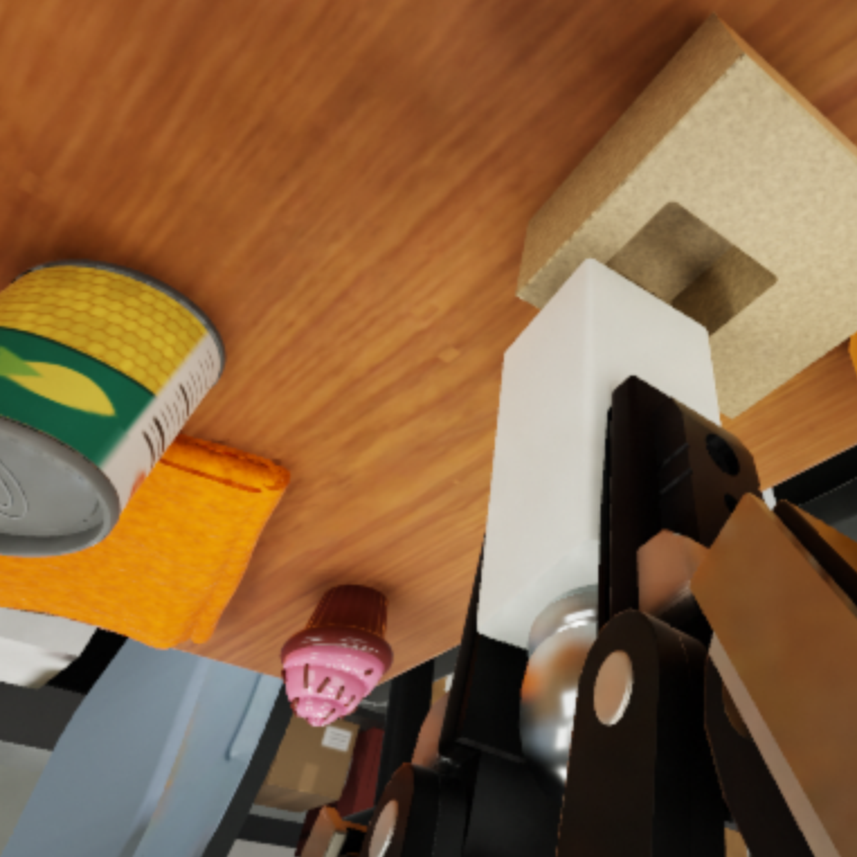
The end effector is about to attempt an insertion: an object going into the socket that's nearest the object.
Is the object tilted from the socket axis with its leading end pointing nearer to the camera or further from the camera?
further
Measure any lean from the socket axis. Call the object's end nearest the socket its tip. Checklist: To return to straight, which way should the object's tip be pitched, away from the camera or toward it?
The tip should be pitched 4° toward the camera.
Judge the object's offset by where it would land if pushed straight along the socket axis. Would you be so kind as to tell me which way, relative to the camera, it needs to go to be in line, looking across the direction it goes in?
Toward the camera
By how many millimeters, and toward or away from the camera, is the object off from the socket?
3.6 mm away from the camera.
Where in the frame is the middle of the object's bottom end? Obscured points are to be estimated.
(605, 340)
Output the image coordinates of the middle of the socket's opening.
(675, 288)
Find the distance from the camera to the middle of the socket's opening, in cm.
14.4 cm
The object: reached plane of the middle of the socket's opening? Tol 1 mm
no
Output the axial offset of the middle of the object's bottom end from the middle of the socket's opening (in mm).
12.1
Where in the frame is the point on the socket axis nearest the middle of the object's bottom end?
(681, 322)
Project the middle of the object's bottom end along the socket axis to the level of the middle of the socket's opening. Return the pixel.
(604, 306)
